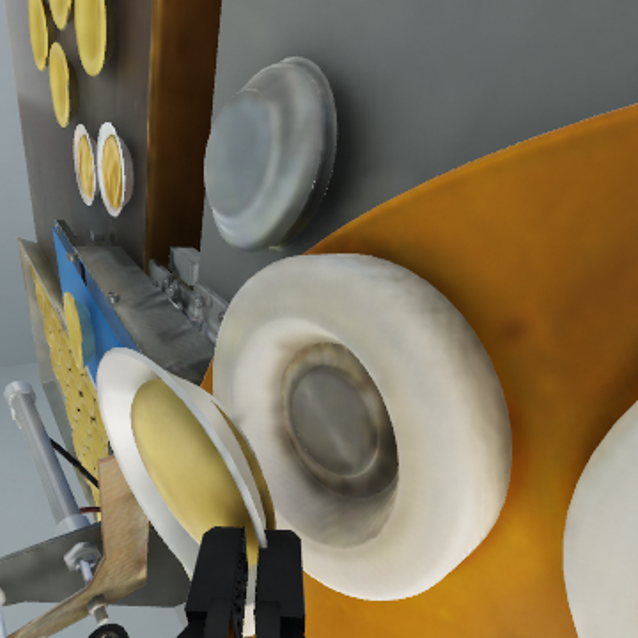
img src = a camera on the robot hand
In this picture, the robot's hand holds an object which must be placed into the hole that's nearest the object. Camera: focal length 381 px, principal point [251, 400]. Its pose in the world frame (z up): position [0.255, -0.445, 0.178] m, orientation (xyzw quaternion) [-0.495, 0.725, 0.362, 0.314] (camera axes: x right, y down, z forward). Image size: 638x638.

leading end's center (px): [210, 456]
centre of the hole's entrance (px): [297, 436]
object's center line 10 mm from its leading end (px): [181, 474]
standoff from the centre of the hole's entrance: 26.5 mm
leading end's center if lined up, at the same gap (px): [225, 462]
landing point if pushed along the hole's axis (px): [280, 432]
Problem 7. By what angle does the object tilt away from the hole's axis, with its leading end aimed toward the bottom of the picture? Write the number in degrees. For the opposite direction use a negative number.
-11.9
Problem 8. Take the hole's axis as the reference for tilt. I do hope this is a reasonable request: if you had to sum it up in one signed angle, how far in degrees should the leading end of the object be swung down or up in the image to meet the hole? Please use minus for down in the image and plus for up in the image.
-11.9°
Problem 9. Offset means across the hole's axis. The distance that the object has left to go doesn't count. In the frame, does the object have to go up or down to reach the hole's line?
It has to go down in the frame.
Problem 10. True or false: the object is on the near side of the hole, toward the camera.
False
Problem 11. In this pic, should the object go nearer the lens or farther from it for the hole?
Nearer
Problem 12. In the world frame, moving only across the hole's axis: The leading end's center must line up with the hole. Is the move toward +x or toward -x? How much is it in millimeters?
-x, 2.7 mm
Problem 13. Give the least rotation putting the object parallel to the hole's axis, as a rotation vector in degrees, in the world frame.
[-1, 12, 0]
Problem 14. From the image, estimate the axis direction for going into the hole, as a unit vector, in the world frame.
[0.00, 0.00, -1.00]
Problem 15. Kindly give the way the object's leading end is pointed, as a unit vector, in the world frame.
[0.21, 0.02, -0.98]
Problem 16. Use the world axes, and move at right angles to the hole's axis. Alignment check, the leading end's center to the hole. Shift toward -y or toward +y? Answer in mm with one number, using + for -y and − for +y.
8.1
